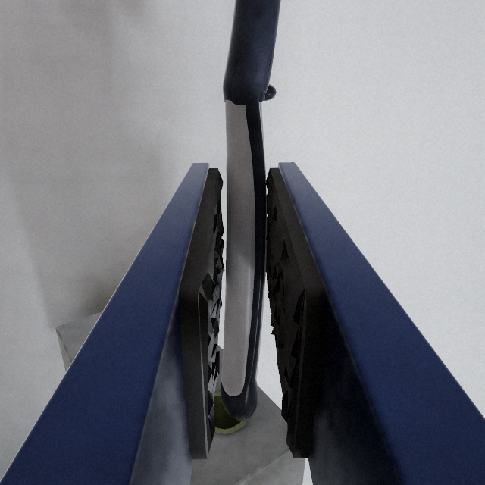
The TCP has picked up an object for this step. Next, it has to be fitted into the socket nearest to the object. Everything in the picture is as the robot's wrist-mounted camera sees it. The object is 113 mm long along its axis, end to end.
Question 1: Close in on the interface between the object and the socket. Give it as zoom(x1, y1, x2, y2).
zoom(160, 265, 380, 485)
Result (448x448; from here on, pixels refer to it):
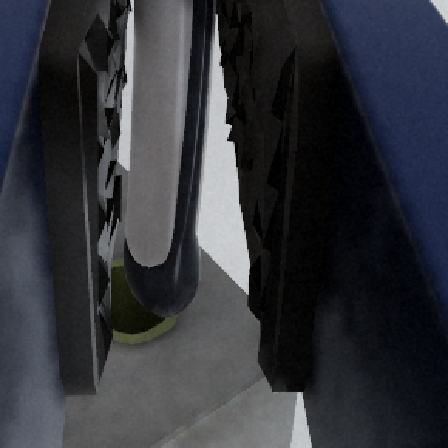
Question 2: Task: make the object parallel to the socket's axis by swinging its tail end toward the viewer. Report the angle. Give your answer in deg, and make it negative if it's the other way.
-0.7
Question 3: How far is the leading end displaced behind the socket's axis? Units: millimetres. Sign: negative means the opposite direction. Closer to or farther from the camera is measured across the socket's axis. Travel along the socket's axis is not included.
-8
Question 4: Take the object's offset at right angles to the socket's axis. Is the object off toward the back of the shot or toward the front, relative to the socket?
Toward the front
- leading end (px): (161, 293)
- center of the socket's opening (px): (130, 297)
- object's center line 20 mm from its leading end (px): (163, 177)
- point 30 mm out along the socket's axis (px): (128, 134)
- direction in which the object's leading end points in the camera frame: [-0.02, 0.90, 0.44]
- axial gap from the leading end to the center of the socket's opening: 10 mm
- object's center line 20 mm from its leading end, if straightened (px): (162, 176)
